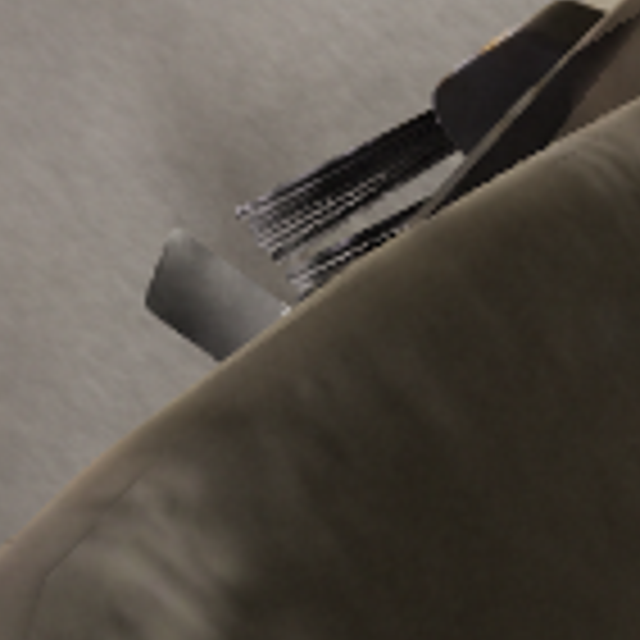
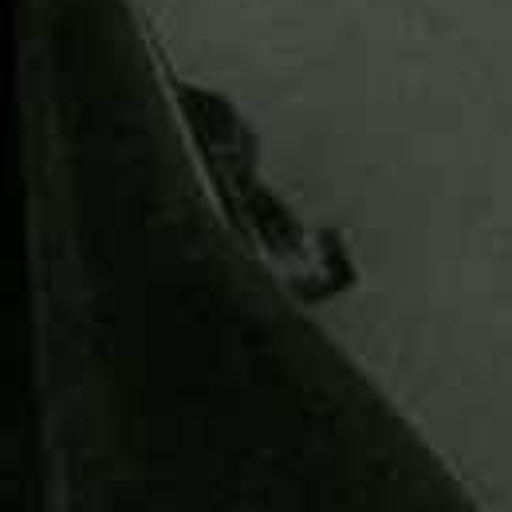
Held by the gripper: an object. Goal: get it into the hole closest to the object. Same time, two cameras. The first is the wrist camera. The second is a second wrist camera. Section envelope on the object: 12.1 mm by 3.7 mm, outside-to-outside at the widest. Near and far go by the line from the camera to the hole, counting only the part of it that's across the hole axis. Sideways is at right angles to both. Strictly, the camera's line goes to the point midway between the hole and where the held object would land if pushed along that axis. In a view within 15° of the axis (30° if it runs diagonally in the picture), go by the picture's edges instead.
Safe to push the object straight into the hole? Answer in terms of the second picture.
Not yet. Turn the object 24 degrees anticlockwise, as seen from its tail end. Then guide it straight in.
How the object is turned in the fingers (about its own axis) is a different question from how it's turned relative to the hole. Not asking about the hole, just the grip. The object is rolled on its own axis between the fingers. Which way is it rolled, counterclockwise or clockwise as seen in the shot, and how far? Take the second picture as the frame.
Clockwise, 17°
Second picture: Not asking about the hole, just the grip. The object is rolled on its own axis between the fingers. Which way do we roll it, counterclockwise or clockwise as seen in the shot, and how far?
Counterclockwise, 17°
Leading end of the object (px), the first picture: [328, 329]
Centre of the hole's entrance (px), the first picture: [279, 352]
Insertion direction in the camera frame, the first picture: [-0.62, 0.42, 0.67]
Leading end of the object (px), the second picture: [235, 276]
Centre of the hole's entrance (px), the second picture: [247, 300]
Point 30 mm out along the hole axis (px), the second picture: [60, 62]
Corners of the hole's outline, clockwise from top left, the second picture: [138, 317], [333, 222], [359, 282], [161, 378]
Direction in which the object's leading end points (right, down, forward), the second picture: [0.36, 0.48, 0.80]
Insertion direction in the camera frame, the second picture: [0.36, 0.48, 0.80]
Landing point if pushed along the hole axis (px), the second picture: [251, 296]
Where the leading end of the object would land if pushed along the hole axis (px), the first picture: [285, 354]
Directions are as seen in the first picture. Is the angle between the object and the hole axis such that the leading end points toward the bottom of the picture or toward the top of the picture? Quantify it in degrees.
0 degrees
